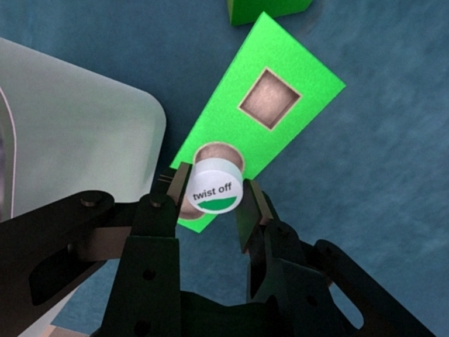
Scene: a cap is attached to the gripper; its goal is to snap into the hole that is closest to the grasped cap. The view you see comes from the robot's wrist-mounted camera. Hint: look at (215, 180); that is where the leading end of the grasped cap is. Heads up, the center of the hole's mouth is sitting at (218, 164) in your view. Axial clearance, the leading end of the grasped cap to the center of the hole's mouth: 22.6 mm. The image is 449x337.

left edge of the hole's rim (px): (195, 160)
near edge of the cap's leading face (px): (219, 158)
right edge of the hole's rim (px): (242, 169)
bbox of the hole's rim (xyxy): [195, 143, 242, 183]
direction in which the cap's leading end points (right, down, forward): [0.00, -0.55, 0.83]
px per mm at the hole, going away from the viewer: 1.1
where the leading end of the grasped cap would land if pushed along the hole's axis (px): (219, 160)
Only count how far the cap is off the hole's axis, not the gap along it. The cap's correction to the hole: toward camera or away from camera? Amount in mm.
Away from camera, 4 mm.
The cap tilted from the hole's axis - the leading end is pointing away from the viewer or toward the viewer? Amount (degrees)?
away, 3 degrees
